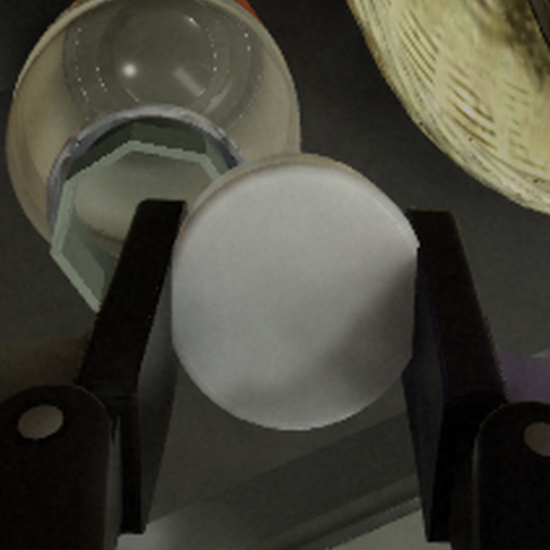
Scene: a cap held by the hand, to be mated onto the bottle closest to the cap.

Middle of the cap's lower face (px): (291, 272)
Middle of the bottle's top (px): (148, 233)
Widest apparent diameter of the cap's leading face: 243 px
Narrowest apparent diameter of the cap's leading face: 236 px
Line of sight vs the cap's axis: 12.5°
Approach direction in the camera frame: [-0.13, -0.19, 0.97]
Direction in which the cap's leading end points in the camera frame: [-0.07, 0.04, 1.00]
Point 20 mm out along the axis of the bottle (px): (140, 297)
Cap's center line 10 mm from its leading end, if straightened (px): (300, 305)
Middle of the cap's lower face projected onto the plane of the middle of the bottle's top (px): (286, 252)
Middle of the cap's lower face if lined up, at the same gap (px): (146, 253)

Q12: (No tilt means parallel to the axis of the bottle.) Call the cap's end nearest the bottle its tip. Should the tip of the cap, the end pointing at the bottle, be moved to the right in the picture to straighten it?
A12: No

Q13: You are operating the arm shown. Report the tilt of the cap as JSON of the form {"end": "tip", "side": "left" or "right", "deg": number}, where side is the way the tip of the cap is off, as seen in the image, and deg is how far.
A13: {"end": "tip", "side": "right", "deg": 2.5}

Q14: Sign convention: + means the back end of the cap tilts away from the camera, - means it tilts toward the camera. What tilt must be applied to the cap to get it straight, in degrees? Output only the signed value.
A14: +13.3

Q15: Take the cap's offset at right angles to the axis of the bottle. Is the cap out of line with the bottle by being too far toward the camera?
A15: No

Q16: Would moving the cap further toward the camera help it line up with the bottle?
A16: Yes
